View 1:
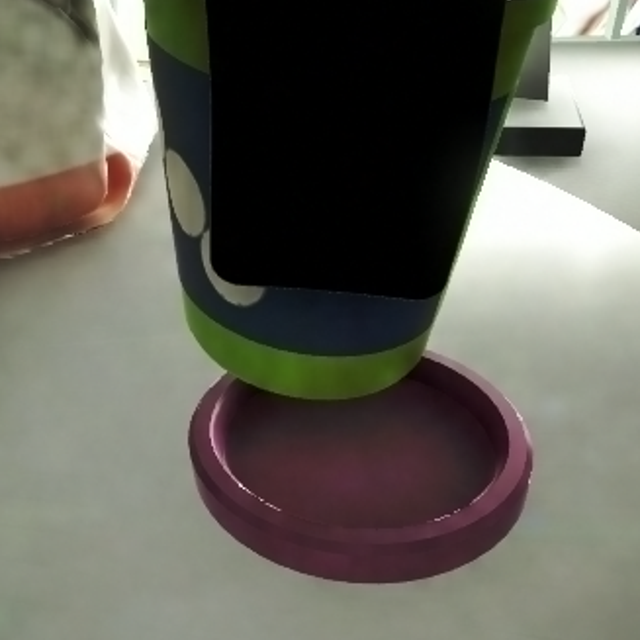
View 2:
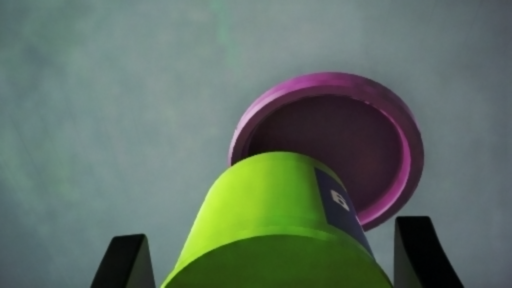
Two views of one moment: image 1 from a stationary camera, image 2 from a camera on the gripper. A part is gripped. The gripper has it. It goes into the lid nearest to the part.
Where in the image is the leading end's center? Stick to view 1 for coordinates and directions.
(305, 319)

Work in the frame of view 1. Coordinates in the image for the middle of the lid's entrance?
(357, 420)

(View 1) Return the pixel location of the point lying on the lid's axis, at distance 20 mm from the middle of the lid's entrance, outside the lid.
(362, 291)

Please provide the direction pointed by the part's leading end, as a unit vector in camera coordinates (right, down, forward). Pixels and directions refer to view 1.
[-0.10, 0.70, 0.71]

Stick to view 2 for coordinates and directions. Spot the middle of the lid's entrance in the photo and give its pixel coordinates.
(323, 167)

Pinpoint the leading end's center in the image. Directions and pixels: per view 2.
(275, 214)

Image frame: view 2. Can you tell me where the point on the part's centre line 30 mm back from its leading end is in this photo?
(278, 284)

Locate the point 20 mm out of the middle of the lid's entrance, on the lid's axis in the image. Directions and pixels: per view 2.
(322, 213)

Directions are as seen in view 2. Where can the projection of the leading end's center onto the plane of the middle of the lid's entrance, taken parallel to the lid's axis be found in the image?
(278, 193)

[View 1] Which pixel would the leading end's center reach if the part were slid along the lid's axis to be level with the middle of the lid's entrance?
(306, 374)

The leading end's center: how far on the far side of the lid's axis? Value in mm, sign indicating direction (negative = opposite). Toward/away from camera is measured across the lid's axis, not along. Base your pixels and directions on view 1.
+12

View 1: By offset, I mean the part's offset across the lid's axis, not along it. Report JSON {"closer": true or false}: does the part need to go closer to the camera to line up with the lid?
{"closer": true}

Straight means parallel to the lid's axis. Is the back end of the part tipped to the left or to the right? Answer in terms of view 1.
right

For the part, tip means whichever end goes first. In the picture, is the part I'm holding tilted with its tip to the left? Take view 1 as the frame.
Yes

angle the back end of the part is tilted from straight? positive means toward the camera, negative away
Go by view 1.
+6°

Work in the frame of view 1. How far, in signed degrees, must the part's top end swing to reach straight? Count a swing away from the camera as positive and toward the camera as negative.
+6°

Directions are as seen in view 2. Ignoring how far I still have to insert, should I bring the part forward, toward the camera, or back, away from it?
I should bring it forward.

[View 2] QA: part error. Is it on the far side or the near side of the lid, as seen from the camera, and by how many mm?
Far side, 9 mm
